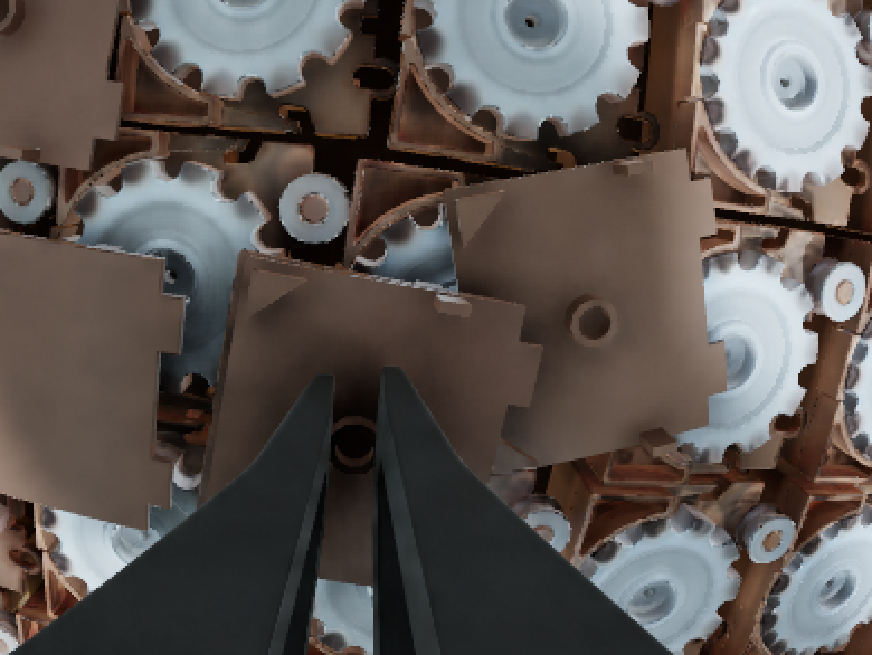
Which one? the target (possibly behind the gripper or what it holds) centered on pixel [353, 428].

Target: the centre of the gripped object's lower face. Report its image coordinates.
[368, 440]
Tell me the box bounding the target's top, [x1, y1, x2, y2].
[192, 247, 531, 577]
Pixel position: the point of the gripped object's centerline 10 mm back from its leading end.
[369, 460]
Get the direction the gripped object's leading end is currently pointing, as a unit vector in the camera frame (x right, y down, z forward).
[0.02, 0.04, 1.00]
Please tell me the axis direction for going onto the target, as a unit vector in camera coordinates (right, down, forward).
[0.04, -0.03, 1.00]
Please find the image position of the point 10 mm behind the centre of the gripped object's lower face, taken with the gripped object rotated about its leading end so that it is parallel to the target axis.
[368, 464]
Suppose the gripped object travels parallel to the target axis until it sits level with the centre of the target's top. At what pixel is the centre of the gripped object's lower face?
[369, 429]
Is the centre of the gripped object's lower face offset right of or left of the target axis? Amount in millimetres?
right, 2.9 mm
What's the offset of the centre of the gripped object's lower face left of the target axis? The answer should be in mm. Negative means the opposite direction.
-2.9
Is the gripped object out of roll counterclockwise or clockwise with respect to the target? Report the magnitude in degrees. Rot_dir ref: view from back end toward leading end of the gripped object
counterclockwise, 1°
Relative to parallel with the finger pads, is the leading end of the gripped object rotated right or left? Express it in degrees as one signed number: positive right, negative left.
0
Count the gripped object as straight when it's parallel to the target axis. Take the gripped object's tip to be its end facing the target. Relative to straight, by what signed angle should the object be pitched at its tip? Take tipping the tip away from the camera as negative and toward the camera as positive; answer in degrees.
+4°
